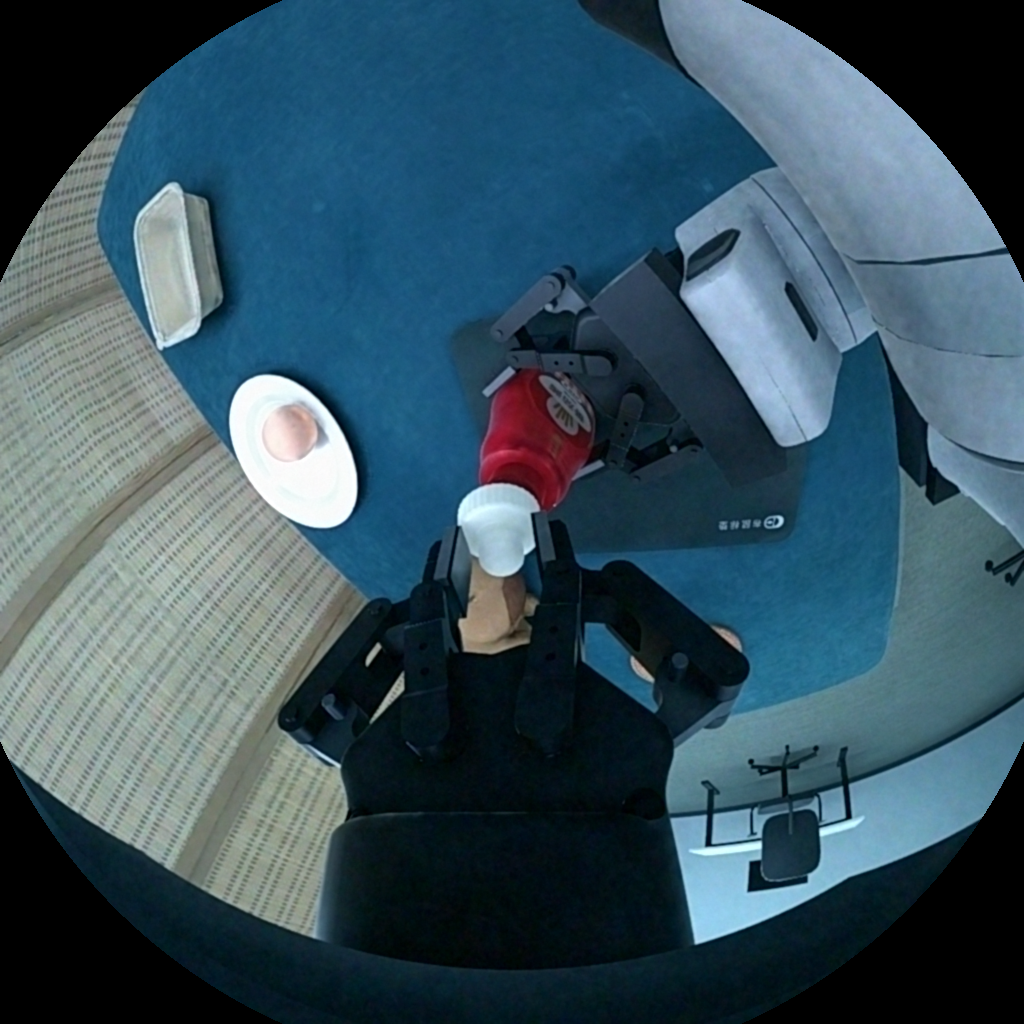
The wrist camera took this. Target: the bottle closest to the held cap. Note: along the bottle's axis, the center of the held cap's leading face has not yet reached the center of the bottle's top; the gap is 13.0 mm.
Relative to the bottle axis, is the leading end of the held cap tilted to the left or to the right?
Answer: Left
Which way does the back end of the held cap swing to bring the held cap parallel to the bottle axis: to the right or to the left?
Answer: Left
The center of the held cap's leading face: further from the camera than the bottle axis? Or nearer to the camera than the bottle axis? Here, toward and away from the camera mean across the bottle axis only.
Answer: Further
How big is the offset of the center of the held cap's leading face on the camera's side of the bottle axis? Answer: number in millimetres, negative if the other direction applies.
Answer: -1
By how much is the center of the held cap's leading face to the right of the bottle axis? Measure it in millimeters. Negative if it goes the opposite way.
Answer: -3
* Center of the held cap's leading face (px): (499, 515)
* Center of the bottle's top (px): (512, 499)
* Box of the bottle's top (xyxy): [483, 474, 542, 523]
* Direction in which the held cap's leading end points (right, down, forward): [-0.06, -0.68, 0.73]
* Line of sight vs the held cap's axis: 43°
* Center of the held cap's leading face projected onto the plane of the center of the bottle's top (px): (505, 499)
